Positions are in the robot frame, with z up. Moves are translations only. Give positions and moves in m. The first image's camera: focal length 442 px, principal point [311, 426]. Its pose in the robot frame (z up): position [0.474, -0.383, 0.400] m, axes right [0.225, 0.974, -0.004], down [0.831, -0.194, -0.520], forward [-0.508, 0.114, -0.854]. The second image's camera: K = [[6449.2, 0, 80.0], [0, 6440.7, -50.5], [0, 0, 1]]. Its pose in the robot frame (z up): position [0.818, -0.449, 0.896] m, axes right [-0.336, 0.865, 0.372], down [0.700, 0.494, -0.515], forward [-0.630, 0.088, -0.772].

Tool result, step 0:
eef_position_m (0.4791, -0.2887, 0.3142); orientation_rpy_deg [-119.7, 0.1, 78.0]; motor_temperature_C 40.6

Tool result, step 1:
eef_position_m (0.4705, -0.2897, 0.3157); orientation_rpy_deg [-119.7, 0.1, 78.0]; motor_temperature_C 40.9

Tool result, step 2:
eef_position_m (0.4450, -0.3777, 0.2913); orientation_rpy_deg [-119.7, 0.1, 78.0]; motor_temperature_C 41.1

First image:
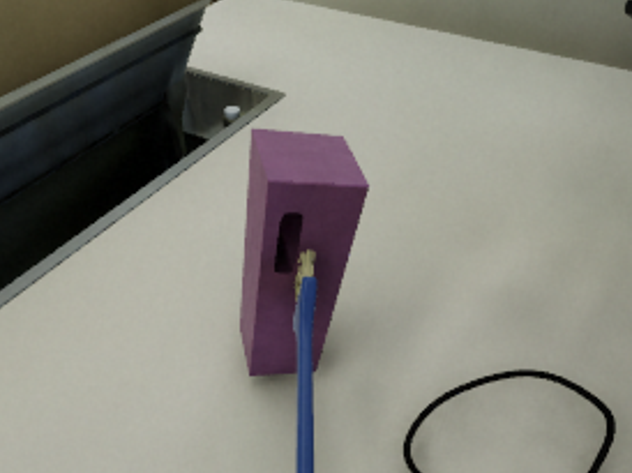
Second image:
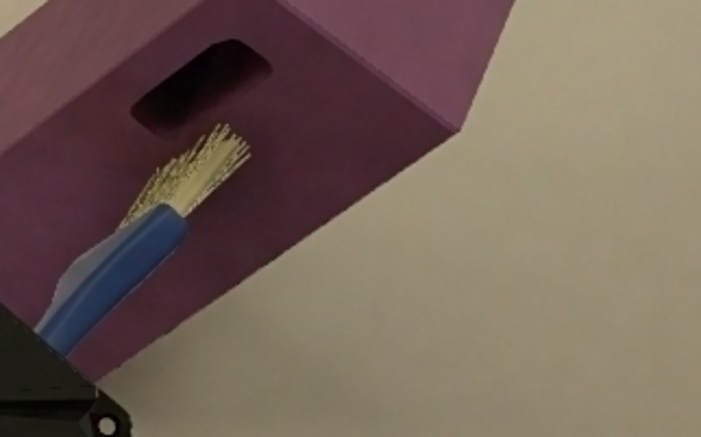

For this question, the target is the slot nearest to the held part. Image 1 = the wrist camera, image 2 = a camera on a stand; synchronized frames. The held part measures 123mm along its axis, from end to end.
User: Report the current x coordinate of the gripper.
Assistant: 0.4450 m
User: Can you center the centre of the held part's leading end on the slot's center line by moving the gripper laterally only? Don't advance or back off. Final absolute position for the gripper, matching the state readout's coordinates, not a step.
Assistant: (0.4450, -0.3830, 0.3013)
